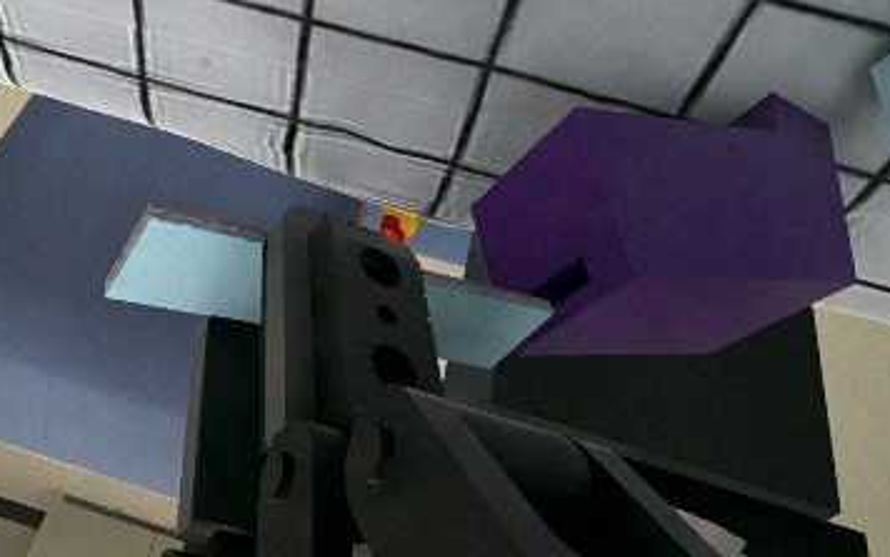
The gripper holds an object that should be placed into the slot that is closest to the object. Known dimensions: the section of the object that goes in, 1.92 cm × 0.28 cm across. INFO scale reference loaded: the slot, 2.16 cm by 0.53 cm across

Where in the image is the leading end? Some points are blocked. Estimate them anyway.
(518, 335)
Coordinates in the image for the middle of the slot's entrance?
(551, 292)
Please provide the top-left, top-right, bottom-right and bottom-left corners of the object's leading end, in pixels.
(485, 357), (549, 300), (554, 312), (489, 369)
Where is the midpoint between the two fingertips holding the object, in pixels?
(298, 318)
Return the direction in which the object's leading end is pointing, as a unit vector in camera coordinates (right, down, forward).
[0.87, 0.26, 0.43]
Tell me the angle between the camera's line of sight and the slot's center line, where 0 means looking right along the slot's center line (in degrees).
51°
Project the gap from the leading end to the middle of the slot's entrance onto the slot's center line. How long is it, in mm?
8.9 mm
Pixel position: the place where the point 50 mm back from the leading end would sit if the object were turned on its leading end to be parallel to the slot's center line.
(266, 336)
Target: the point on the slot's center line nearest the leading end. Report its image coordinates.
(513, 291)
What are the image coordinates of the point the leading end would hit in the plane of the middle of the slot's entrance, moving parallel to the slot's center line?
(557, 335)
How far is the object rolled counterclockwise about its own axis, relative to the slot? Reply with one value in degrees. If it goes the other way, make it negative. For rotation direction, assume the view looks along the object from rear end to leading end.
12
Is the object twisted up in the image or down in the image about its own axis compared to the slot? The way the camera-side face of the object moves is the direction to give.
up
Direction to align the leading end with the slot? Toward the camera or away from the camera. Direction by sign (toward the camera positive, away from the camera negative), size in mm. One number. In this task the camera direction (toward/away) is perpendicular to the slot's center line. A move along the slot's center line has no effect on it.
-1.1
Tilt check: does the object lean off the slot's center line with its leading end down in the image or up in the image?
down
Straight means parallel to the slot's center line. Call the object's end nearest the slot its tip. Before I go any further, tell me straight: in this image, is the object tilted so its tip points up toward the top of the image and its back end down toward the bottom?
No
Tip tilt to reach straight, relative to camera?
5° toward the camera.
